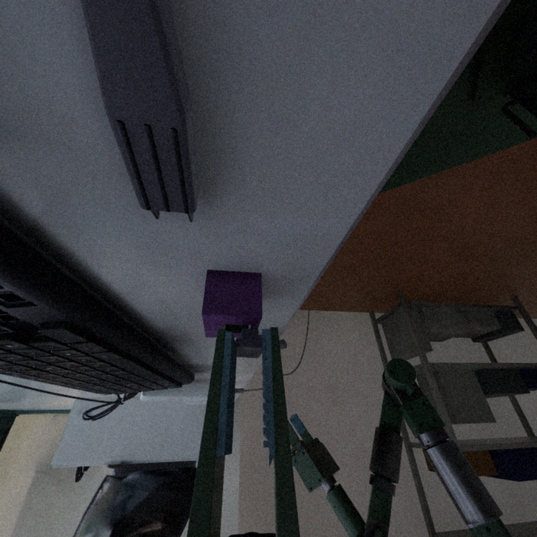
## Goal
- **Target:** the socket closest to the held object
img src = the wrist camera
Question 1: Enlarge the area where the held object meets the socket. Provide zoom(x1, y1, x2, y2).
zoom(200, 280, 300, 380)
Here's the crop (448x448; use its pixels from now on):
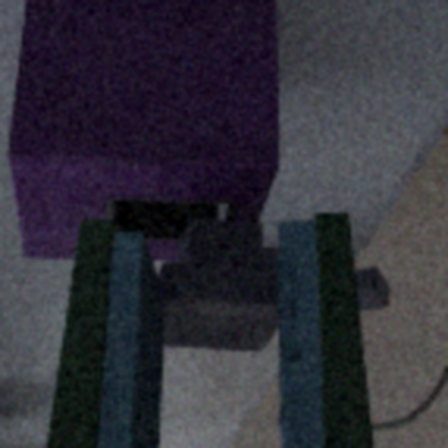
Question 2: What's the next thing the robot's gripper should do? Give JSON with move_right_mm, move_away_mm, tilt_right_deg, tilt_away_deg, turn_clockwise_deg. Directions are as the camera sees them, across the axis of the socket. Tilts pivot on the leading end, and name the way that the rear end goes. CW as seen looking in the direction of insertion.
{"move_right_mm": -6.3, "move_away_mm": 0.0, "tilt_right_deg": 1, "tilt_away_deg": 6, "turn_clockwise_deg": -6}
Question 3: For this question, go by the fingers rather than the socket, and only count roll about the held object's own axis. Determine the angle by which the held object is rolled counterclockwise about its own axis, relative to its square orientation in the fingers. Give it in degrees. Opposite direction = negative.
-15
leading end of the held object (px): x=219, y=235
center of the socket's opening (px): x=169, y=221
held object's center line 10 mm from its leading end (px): x=217, y=315
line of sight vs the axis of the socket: 71°
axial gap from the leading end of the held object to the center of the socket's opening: 2 mm
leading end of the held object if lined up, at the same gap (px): x=168, y=235
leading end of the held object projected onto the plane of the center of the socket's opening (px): x=219, y=221
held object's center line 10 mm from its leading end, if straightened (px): x=218, y=318
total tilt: 6°
